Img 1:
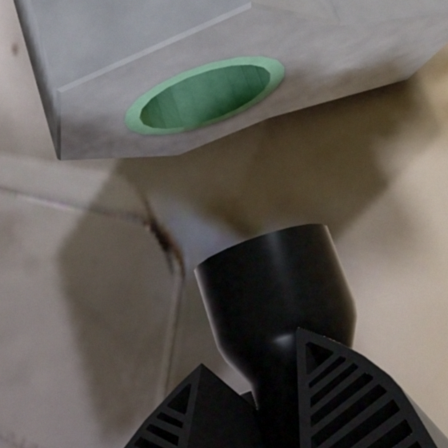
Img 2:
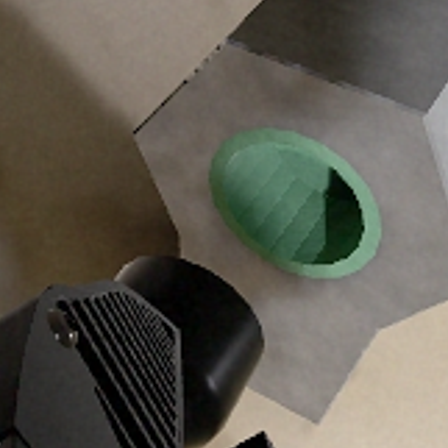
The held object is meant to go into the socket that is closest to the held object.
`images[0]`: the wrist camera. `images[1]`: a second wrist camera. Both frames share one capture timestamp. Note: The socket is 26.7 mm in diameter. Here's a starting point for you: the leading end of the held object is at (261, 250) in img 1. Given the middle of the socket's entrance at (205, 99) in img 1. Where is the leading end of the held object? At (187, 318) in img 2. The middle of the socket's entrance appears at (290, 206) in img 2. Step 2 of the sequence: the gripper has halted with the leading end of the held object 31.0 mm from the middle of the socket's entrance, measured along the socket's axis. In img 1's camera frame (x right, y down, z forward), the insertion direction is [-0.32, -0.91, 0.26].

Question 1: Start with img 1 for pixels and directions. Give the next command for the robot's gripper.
Tilt the held object's back end 4.7° to the far side, pivoting on its leading end. Shift the held object 3.4 mm to the near side. Then guide it straight in.
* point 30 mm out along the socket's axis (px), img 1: (256, 243)
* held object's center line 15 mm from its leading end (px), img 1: (287, 328)
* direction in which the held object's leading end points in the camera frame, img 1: [-0.30, -0.89, 0.33]
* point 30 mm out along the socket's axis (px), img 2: (208, 317)
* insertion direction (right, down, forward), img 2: [0.57, -0.59, 0.57]
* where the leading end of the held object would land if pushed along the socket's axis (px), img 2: (273, 204)
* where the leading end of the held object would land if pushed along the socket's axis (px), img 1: (209, 103)
